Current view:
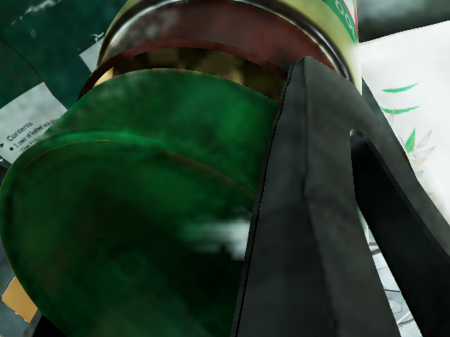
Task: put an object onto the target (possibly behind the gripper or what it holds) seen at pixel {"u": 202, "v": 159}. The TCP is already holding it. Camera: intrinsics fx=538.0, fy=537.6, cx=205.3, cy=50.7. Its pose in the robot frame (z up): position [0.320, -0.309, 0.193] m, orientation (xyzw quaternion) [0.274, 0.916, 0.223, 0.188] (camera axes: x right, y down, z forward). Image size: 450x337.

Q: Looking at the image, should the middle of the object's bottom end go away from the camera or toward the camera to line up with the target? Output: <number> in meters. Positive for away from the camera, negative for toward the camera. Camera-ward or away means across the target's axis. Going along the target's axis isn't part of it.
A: -0.005

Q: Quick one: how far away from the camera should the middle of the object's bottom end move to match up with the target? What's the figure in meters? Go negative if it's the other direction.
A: -0.005

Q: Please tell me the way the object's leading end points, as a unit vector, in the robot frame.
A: [-0.07, 0.12, -0.99]

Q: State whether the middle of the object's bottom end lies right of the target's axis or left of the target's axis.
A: Right

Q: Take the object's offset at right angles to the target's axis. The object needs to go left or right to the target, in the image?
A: Left

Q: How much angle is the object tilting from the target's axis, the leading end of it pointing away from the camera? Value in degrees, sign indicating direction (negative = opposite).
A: 1

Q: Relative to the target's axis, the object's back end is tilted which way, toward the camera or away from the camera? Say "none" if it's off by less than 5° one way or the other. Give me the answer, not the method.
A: none

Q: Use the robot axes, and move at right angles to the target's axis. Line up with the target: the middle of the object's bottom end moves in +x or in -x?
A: -x

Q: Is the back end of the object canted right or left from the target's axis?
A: Left

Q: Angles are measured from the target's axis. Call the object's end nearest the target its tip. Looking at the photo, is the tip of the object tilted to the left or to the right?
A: To the right.
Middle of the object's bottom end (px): (199,210)
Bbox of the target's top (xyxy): [72, 39, 345, 253]
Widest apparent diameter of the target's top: 280 px
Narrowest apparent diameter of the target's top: 203 px
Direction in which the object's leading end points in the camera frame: [0.34, -0.45, 0.83]
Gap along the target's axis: 0.009 m
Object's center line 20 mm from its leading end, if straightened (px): (172,298)
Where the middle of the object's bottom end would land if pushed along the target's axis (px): (209,179)
